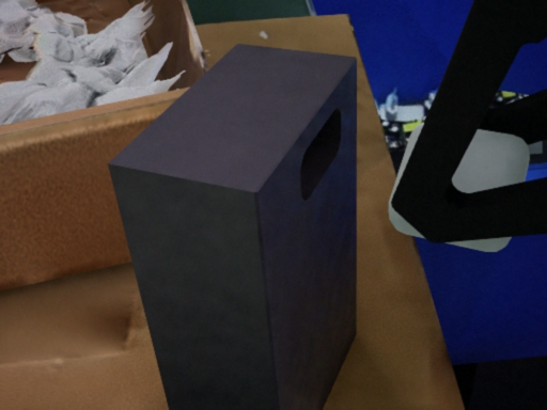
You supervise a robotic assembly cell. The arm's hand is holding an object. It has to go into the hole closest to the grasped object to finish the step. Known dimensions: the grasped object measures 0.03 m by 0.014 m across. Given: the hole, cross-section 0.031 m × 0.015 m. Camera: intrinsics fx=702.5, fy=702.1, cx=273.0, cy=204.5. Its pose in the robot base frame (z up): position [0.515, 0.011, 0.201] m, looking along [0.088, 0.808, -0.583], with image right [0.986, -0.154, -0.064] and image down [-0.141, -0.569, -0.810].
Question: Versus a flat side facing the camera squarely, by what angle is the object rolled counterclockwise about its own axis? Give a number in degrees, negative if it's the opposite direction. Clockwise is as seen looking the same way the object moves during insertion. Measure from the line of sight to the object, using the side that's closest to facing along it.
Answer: -31
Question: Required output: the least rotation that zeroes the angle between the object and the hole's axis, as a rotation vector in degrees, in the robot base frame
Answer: [-1, -1, 0]
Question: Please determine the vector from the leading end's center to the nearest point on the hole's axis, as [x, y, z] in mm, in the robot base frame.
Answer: [0.4, 0.7, 1.8]
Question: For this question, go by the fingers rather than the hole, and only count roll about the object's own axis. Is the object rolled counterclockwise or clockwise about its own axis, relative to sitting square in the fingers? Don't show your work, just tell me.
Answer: counterclockwise
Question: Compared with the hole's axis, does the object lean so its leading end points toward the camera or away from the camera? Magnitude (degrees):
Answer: 1 degree toward
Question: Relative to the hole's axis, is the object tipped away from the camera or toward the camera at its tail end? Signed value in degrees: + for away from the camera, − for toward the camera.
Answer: 1
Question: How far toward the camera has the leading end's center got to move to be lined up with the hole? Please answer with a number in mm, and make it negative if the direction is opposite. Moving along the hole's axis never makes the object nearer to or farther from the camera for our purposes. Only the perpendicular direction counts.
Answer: 0.3
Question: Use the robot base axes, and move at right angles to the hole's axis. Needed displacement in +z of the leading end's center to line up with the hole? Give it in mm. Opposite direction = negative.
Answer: 1.8
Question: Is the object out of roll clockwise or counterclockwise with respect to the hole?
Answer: counterclockwise
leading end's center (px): (399, 173)
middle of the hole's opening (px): (322, 153)
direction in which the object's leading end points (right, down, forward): [-0.92, -0.20, 0.34]
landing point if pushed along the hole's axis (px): (321, 160)
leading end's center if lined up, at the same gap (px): (400, 166)
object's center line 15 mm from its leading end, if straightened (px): (458, 183)
